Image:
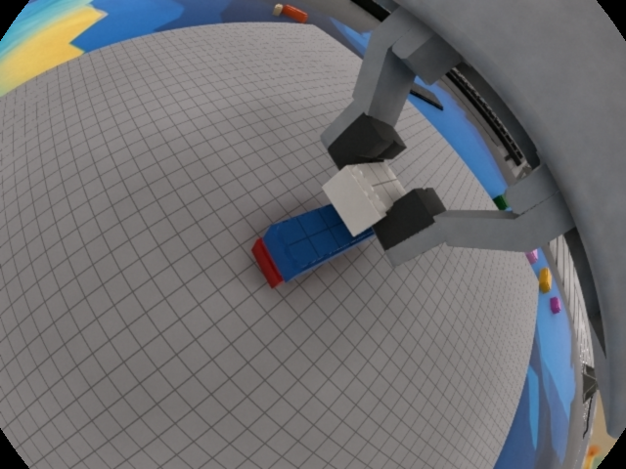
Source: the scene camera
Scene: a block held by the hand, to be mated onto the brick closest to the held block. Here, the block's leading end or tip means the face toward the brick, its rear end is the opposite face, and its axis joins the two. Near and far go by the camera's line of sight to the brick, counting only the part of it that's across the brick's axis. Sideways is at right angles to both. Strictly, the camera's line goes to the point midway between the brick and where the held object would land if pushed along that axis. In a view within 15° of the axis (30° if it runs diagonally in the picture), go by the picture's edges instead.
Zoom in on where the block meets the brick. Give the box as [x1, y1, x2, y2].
[190, 70, 420, 300]
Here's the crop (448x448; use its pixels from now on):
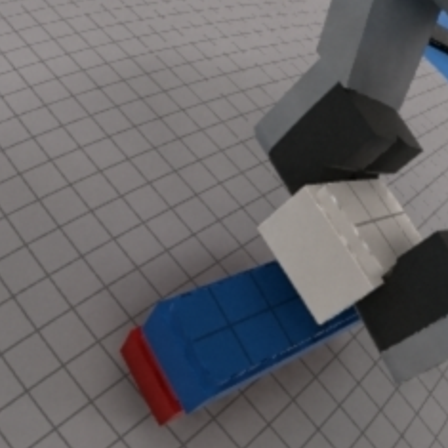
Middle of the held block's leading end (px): x=326, y=260
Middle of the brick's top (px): x=306, y=292
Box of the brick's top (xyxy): [167, 228, 406, 386]
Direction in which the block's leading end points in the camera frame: [-0.62, 0.46, 0.64]
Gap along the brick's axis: 7.4 mm
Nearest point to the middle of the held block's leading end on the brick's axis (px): x=331, y=271
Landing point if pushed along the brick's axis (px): x=303, y=282
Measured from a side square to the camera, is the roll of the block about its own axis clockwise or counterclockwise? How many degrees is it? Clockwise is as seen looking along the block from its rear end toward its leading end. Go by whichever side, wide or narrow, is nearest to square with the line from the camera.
7 degrees clockwise
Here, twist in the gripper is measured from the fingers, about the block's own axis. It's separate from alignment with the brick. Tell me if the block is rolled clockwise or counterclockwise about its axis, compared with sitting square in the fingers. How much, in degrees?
8 degrees counterclockwise
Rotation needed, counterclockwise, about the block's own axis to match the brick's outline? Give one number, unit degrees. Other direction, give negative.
-4
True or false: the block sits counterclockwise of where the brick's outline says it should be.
True.
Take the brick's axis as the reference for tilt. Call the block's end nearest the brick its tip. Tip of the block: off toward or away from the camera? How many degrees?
Toward, 16°
